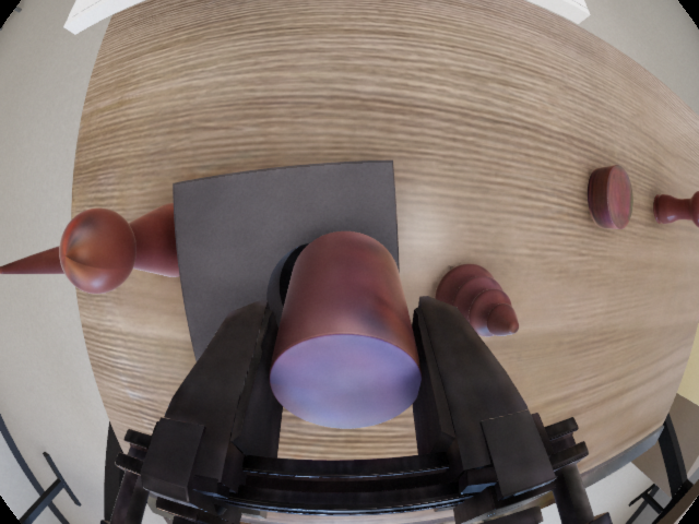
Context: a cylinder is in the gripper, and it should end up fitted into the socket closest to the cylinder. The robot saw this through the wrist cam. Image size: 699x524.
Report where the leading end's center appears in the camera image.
[345, 286]
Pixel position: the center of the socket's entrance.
[317, 303]
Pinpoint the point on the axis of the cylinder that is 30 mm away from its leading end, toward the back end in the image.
[344, 358]
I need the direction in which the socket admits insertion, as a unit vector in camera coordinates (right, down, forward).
[-0.03, -0.13, 0.99]
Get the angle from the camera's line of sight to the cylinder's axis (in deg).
38 degrees
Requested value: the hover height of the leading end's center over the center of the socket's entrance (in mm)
13.3 mm
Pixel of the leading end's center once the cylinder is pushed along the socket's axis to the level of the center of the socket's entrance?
[345, 278]
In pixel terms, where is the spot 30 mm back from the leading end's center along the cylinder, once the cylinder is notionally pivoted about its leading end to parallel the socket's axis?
[347, 313]
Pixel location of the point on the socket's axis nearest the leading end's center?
[314, 314]
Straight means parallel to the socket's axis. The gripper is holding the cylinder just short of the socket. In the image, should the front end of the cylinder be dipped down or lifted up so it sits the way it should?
down
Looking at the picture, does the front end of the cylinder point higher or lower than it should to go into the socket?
higher
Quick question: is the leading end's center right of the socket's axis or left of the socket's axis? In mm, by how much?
Right, 10.6 mm
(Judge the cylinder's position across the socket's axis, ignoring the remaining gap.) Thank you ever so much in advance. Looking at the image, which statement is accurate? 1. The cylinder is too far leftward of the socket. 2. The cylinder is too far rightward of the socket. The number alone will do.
2
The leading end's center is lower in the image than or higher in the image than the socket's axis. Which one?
Higher
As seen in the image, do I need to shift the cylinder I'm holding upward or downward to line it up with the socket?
downward
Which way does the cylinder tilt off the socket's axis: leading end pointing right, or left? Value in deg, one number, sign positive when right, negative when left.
1
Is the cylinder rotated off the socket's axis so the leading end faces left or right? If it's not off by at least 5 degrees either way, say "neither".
neither
